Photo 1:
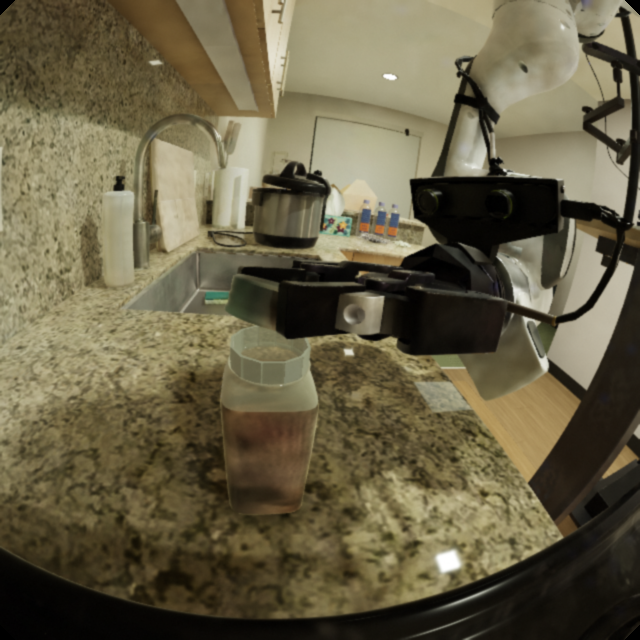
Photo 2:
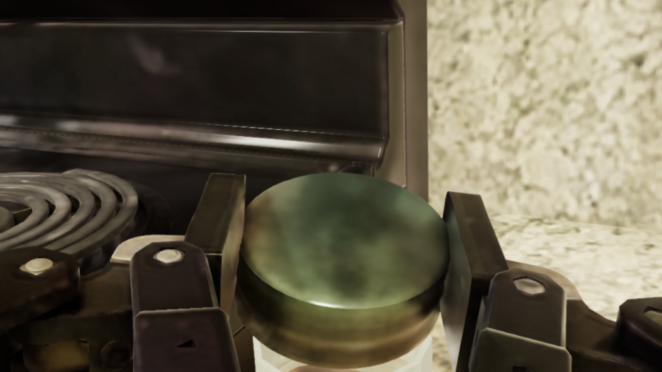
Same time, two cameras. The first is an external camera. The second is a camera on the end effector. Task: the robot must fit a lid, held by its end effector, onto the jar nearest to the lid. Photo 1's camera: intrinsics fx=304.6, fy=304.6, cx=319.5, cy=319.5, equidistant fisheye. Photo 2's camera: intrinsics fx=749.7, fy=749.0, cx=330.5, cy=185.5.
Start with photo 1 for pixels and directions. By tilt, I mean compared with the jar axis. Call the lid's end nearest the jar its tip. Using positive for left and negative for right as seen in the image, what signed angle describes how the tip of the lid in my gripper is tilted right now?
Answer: 12°
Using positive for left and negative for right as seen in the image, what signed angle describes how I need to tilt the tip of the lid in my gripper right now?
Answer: -12°
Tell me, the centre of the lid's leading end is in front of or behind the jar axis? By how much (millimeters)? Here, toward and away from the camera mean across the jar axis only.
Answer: 0.2 mm in front
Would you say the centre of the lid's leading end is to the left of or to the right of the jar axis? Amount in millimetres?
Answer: 0.1 mm right
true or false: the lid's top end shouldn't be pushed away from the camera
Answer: true
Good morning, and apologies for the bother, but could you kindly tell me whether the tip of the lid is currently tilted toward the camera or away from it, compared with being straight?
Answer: Toward
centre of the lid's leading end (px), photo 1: [271, 320]
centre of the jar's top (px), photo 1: [270, 342]
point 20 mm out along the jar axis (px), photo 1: [272, 303]
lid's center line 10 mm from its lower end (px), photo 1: [277, 299]
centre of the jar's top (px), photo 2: [340, 337]
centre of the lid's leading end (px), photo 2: [337, 289]
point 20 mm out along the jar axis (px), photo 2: [336, 252]
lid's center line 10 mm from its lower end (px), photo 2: [341, 252]
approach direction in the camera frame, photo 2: [0.05, 0.95, 0.31]
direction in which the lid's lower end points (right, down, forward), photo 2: [-0.07, 0.82, 0.56]
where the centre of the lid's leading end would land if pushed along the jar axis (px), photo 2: [340, 337]
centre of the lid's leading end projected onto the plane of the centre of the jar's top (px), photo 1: [270, 342]
